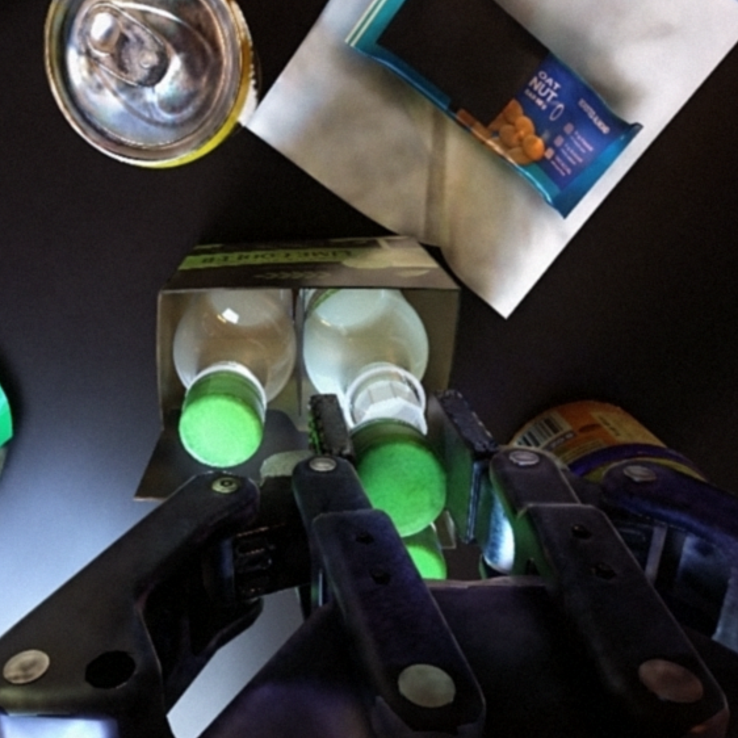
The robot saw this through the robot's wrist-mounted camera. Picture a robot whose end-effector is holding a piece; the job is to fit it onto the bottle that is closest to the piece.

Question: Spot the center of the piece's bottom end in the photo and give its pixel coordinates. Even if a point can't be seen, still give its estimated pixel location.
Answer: x=382, y=465
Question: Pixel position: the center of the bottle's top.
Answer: x=392, y=428
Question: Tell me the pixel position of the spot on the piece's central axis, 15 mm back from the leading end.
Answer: x=394, y=484
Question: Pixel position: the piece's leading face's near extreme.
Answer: x=366, y=419
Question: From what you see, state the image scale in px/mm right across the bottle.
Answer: 3.4
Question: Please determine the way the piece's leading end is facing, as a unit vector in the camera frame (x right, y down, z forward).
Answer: [0.00, -0.18, 0.98]
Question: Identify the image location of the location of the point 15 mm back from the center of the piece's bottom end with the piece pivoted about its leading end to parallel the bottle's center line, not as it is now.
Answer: x=391, y=497
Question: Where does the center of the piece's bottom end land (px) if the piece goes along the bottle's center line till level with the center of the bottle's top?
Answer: x=367, y=413
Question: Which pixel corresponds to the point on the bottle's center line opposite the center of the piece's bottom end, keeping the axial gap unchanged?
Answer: x=412, y=483
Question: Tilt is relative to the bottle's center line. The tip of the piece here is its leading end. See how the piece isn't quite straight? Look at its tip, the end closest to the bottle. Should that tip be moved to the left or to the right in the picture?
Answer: Right
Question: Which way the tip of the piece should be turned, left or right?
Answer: It should be turned to the right.
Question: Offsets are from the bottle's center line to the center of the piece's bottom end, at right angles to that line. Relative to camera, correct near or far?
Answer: Far
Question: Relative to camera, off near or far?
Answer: Near
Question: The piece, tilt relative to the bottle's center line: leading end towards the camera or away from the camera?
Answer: Away
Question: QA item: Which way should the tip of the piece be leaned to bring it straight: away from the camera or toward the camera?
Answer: The tip should be leaned 11.2° toward the camera.
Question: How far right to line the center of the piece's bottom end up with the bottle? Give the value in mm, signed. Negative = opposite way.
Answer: 6
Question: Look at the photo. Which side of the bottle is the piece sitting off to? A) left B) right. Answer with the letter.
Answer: A
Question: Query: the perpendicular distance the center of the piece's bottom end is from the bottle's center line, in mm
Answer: 9 mm
